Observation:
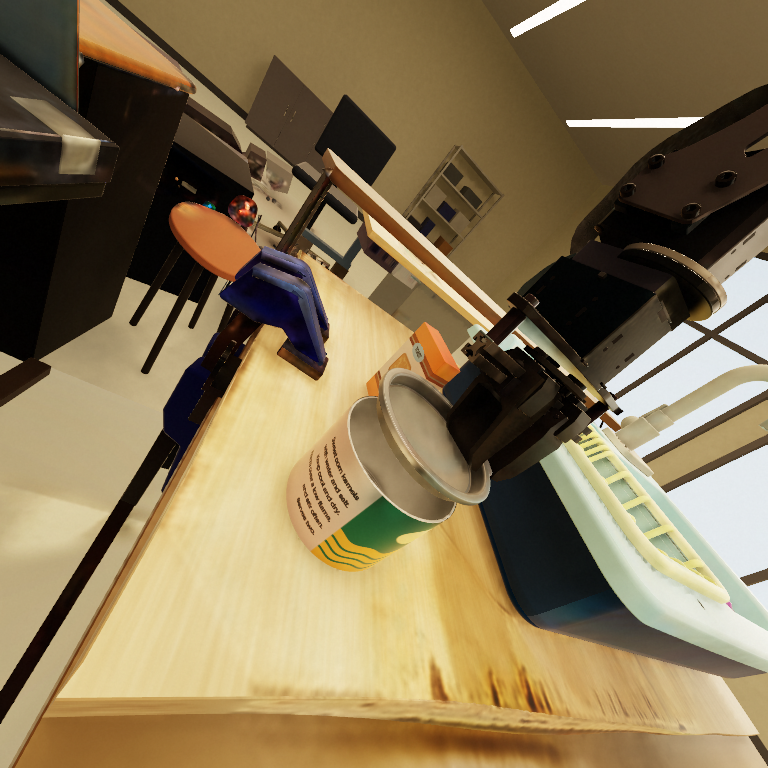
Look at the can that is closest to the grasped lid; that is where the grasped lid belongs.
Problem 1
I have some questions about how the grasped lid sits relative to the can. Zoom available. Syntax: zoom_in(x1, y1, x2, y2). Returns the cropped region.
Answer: zoom_in(290, 330, 500, 540)
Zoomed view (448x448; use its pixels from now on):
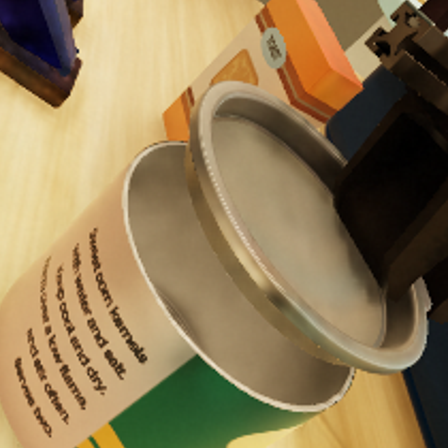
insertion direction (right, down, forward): [-0.63, 0.64, 0.44]
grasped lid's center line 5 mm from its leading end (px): [305, 218]
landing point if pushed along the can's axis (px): [255, 257]
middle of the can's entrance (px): [247, 260]
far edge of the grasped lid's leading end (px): [326, 198]
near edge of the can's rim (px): [174, 319]

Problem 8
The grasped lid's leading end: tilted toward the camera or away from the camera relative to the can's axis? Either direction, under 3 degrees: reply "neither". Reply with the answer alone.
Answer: neither

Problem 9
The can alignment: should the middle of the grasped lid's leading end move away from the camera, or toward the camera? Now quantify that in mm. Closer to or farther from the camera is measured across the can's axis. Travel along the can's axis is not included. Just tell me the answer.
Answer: toward, 3 mm

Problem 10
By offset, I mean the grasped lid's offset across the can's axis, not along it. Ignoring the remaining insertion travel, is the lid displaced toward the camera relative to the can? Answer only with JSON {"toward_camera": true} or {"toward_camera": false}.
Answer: {"toward_camera": false}
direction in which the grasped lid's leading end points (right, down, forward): [-0.68, 0.60, 0.43]
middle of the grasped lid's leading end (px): [287, 231]
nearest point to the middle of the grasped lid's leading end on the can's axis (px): [280, 233]
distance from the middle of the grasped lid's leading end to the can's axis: 3 mm
